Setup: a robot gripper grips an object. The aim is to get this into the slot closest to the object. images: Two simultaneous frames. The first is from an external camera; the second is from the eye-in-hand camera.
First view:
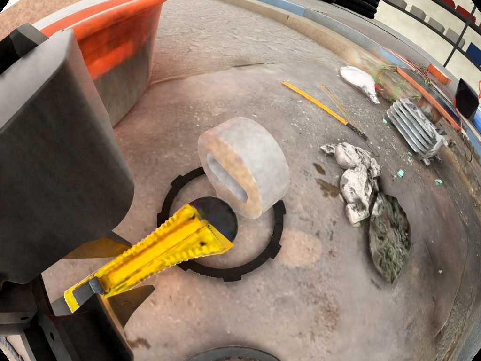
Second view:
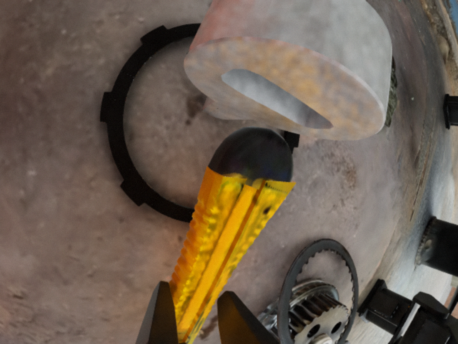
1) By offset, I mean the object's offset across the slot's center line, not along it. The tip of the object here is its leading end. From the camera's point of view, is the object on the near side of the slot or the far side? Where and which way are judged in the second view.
The far side.

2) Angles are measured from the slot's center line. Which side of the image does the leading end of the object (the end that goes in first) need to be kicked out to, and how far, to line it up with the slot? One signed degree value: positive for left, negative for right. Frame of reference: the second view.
6°
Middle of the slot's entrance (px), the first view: (225,178)
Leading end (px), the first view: (232,209)
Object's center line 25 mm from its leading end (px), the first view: (203,228)
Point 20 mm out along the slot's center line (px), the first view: (201,194)
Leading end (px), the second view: (273,131)
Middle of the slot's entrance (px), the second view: (280,103)
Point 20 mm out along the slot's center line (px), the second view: (263,160)
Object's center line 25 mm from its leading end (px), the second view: (249,185)
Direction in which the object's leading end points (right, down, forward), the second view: [0.41, -0.91, -0.02]
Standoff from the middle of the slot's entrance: 4.5 mm
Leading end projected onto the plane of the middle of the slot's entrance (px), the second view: (276,122)
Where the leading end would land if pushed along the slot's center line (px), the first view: (236,205)

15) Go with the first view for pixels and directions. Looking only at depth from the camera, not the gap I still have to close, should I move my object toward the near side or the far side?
Toward the near side.

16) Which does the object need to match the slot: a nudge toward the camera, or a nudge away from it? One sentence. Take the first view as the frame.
It needs a nudge toward the camera.
